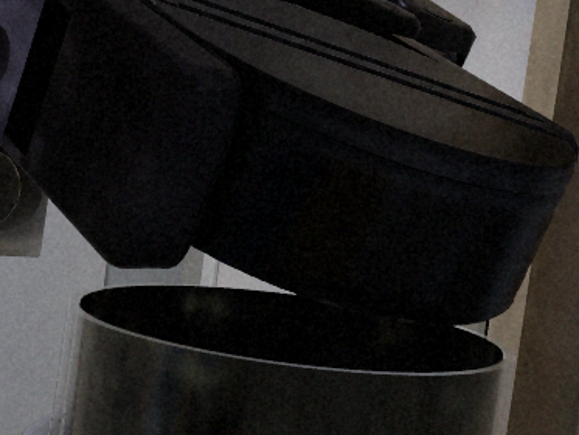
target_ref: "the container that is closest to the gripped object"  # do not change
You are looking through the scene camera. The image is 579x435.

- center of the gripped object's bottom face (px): [308, 210]
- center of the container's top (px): [295, 322]
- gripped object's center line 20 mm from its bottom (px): [367, 63]
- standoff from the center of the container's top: 12.4 mm
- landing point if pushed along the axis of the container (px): [295, 306]
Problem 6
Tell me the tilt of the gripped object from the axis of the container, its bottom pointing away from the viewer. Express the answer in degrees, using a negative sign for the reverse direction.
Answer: 15
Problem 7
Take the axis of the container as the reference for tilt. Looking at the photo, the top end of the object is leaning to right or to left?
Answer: right
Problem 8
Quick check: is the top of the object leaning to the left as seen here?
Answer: No.
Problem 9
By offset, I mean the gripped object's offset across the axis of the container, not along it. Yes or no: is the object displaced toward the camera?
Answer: No
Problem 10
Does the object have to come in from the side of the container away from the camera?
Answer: Yes
